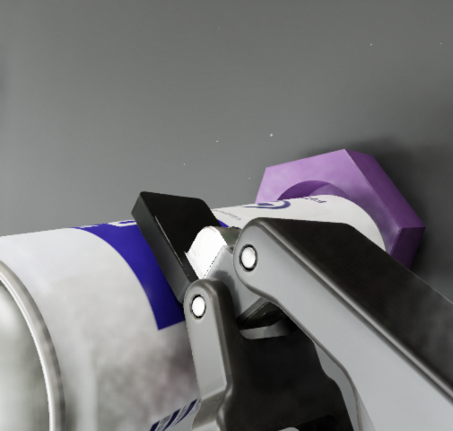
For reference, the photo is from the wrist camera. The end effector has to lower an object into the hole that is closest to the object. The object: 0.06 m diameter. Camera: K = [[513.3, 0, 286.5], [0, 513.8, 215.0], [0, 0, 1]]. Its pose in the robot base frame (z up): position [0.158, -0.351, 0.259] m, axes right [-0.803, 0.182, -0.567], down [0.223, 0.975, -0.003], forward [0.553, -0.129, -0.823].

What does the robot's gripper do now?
Swing the object's back end 6 degrees up in the image, pivoting on its leading end. Shift the object 8.8 mm up in the image and 14.6 mm farther from the camera. Then slide it straight in.
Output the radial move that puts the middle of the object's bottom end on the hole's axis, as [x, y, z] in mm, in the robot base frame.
[13.5, -10.3, 0.0]
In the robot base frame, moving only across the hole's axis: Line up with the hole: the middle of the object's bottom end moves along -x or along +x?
+x
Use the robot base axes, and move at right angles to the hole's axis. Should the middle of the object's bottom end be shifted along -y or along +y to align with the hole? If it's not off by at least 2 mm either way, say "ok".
-y
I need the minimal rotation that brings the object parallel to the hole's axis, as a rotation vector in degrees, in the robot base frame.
[6, 1, 0]
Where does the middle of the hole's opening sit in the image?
(312,239)
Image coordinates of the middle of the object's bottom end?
(332,255)
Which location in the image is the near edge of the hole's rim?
(365,234)
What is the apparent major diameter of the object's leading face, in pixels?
118
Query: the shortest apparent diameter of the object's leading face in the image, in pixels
103
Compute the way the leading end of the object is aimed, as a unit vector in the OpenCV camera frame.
[0.53, -0.10, 0.84]
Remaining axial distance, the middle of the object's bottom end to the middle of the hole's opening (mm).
6.2 mm
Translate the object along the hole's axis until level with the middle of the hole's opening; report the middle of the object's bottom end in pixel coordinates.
(338,254)
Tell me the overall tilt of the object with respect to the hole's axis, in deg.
6
